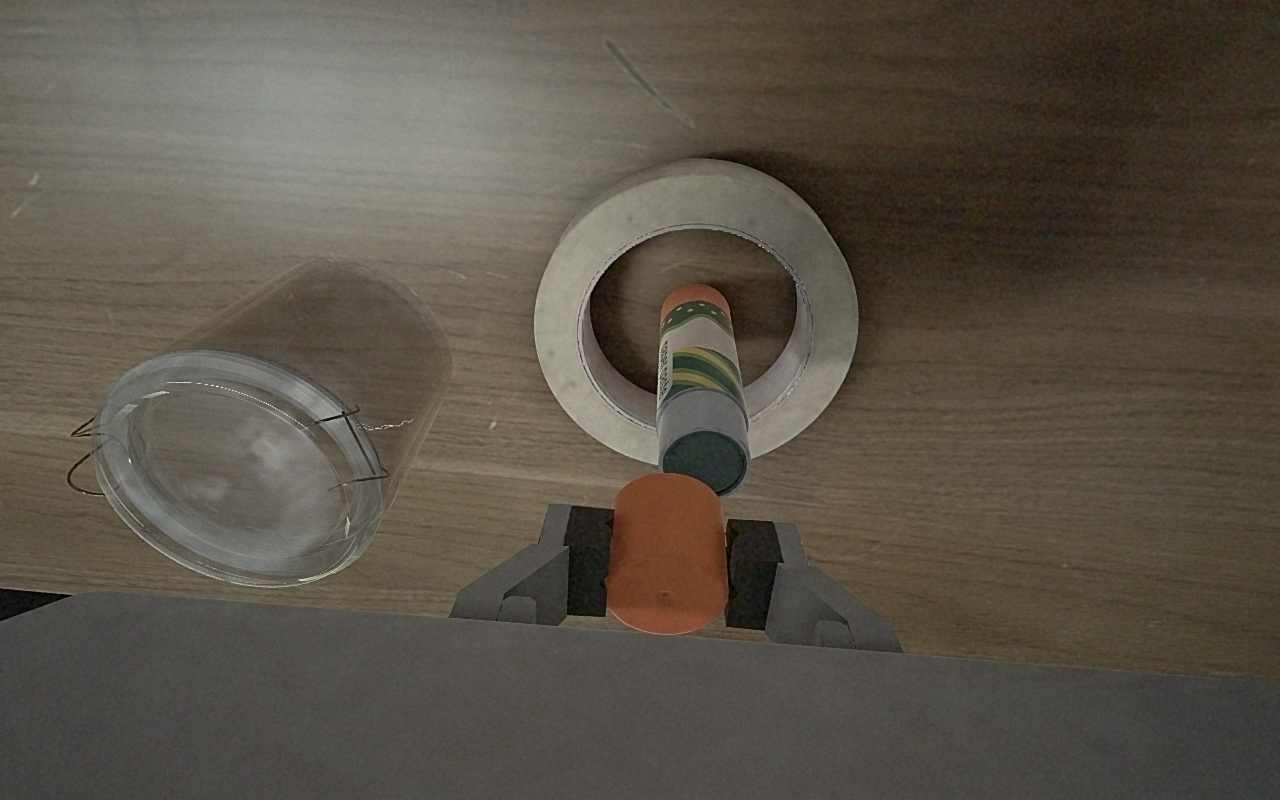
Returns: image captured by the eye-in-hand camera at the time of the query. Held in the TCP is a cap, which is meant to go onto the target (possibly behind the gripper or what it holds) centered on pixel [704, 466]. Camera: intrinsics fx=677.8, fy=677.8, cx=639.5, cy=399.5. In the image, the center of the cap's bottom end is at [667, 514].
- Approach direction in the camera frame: [0.05, -0.51, 0.86]
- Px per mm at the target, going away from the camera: 3.1
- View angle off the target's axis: 37 deg
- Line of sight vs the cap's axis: 45 deg
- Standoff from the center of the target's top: 20.0 mm
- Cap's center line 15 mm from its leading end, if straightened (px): [666, 559]
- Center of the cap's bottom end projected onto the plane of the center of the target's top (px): [667, 464]

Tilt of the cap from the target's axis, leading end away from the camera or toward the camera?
Toward

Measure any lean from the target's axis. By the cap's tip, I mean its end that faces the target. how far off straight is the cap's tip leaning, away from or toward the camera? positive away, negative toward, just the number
-5°

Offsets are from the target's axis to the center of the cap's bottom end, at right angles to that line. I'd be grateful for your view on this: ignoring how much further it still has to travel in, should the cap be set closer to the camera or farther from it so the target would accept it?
farther

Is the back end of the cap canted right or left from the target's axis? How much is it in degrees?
0 deg
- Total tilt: 5 deg
